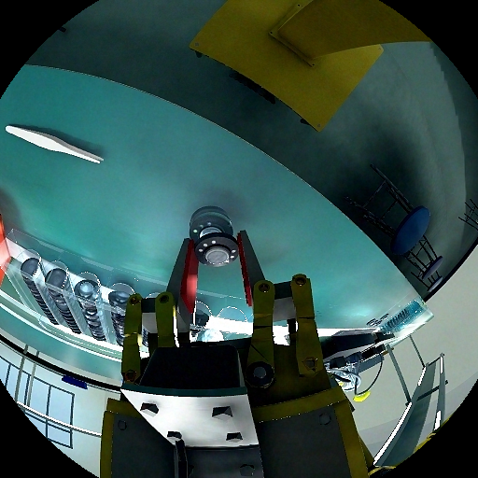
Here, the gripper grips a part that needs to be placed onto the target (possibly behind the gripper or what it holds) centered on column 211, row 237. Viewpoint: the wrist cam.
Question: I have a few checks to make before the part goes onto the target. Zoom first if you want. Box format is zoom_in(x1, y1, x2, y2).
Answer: zoom_in(160, 180, 260, 280)
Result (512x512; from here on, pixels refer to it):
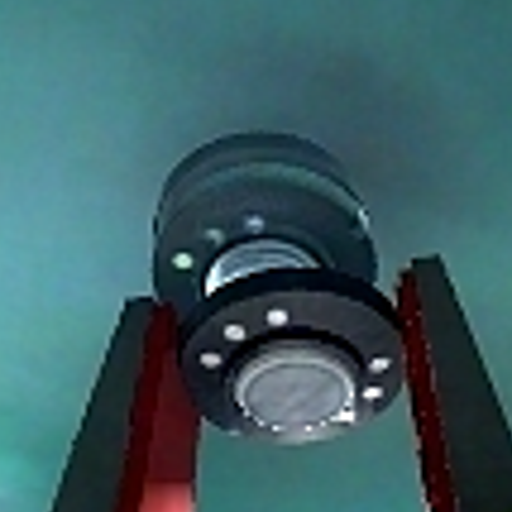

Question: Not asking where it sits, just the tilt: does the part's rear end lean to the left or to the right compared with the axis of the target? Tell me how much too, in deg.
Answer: 0°

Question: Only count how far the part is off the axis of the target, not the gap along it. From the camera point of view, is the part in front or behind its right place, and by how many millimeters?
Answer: Behind, 8 mm

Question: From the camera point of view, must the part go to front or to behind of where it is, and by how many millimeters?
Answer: To front, 8 mm

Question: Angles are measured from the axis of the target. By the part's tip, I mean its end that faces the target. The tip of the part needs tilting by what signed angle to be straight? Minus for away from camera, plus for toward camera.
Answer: -5°

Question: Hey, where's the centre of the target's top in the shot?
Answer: x=265, y=295

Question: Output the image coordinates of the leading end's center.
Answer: x=292, y=348

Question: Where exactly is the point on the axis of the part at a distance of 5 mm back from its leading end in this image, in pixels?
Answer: x=293, y=372

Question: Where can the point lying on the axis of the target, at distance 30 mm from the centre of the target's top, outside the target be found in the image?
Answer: x=271, y=437

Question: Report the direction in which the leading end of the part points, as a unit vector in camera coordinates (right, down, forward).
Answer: [-0.13, -0.70, 0.70]

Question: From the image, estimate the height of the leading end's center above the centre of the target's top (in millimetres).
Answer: 4

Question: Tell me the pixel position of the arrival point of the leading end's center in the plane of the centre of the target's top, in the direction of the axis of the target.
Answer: x=291, y=331

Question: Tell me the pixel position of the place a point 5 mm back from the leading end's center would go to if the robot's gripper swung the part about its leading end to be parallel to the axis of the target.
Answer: x=293, y=370
